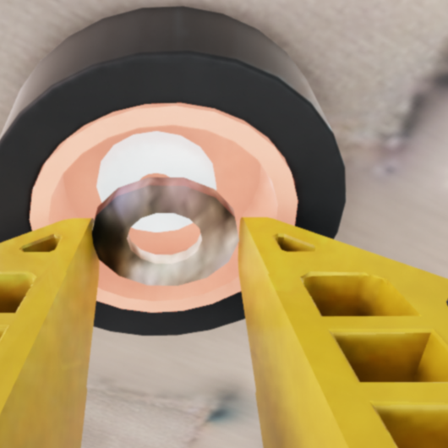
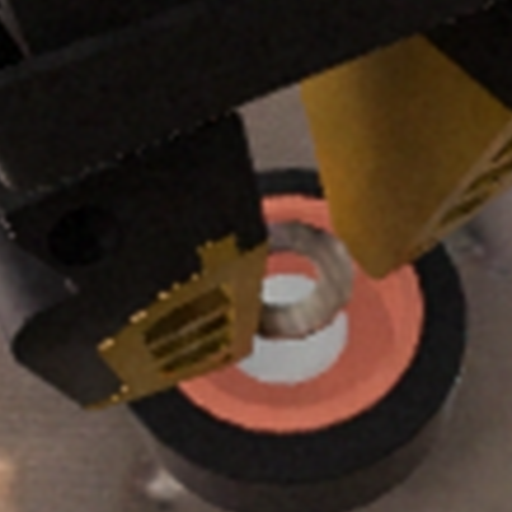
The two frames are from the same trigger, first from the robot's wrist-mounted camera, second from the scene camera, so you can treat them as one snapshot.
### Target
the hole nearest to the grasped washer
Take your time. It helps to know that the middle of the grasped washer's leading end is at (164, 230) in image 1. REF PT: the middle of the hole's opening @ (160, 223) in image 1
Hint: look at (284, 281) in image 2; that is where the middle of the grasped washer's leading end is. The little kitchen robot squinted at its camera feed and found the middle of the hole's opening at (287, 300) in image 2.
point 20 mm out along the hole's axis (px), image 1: (162, 317)
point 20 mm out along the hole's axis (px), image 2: (279, 232)
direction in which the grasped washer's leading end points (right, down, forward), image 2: [-0.03, 0.57, 0.82]
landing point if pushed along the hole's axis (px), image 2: (285, 292)
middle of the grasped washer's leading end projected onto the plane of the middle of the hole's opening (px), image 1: (164, 216)
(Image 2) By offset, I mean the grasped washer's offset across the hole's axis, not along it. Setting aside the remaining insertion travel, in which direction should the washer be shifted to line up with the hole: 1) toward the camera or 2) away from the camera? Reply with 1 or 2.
1
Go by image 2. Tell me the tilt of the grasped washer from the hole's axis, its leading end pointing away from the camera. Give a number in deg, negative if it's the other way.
1.5
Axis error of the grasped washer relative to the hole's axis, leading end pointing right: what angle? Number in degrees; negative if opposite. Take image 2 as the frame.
0.2
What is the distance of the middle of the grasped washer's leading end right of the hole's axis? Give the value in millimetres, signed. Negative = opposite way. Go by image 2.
0
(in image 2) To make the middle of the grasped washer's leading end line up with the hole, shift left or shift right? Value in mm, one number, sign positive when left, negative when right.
0
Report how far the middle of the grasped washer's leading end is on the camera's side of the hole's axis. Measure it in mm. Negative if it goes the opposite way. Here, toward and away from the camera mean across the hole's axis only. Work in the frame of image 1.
2
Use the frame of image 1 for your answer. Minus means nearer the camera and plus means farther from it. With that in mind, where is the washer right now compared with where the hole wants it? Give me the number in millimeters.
-2 mm
